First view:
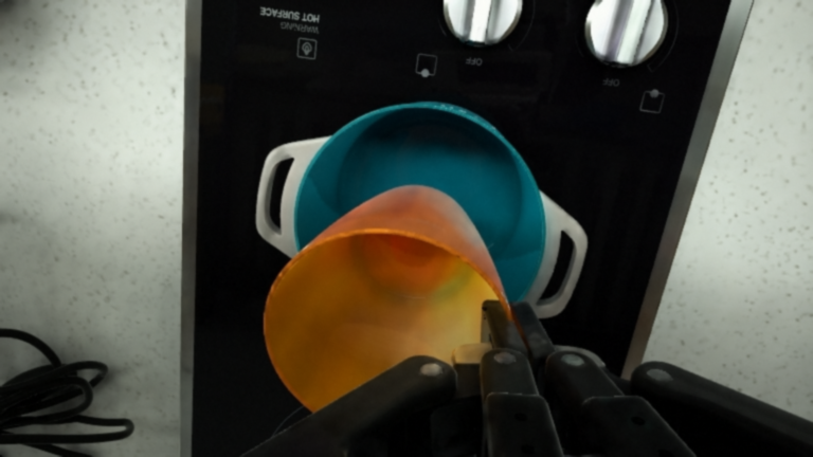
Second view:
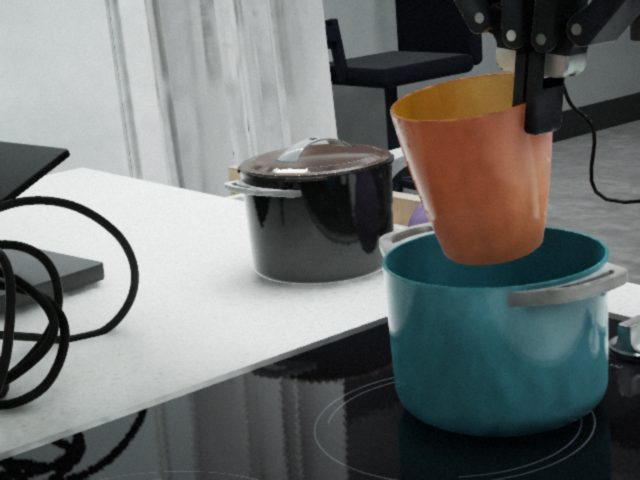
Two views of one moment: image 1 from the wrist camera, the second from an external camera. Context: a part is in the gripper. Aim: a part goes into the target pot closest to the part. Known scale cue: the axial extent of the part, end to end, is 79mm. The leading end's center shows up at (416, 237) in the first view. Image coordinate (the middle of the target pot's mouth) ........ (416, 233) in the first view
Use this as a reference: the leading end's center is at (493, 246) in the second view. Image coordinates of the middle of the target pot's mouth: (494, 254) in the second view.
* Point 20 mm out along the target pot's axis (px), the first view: (412, 247)
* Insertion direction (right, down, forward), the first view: [0.11, -0.28, 0.95]
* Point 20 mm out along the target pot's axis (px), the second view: (492, 216)
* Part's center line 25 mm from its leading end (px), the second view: (486, 200)
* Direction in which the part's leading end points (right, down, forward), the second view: [0.20, 0.92, 0.33]
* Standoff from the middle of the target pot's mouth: 4.4 mm
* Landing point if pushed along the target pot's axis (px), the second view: (494, 254)
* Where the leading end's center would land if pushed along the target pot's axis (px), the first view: (417, 234)
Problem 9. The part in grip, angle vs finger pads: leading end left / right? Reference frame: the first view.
Right
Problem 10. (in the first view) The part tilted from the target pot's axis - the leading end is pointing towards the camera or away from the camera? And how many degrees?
8° towards
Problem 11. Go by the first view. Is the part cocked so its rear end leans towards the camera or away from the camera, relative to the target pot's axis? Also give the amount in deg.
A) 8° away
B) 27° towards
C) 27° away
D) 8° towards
A
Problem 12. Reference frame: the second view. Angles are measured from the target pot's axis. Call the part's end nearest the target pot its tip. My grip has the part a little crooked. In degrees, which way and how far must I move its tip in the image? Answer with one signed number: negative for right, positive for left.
6°
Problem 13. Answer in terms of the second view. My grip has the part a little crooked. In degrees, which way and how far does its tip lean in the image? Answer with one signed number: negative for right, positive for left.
-6°
